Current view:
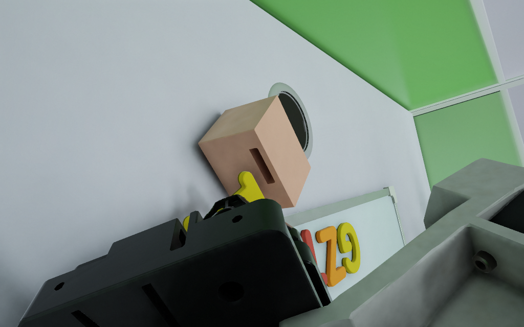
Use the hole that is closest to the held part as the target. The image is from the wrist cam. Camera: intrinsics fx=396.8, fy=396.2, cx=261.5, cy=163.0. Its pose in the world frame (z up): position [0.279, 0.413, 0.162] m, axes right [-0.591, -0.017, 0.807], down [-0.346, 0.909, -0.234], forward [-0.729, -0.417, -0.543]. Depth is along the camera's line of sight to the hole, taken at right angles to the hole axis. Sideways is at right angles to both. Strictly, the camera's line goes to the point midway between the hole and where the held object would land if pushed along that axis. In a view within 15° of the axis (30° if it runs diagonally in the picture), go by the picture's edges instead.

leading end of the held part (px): (257, 186)
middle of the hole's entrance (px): (262, 166)
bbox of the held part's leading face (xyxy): [246, 169, 268, 203]
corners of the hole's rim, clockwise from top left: (248, 149), (257, 147), (275, 182), (267, 184)
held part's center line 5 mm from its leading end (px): (251, 192)
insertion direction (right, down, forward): [0.33, -0.58, 0.74]
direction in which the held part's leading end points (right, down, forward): [0.63, -0.56, 0.54]
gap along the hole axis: 14.9 mm
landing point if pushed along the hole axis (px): (266, 169)
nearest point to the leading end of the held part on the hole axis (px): (253, 183)
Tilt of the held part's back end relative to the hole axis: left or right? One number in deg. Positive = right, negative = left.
-16
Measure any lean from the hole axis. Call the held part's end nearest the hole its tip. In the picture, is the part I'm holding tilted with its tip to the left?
No
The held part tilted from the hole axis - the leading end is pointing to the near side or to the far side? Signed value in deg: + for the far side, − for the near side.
-13
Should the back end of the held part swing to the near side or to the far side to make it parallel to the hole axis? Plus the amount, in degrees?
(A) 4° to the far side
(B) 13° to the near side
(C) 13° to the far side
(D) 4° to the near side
B
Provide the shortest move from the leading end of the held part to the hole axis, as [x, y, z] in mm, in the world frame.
[2.3, -1.4, -1.1]
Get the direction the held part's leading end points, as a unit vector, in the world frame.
[-0.57, -0.74, 0.34]
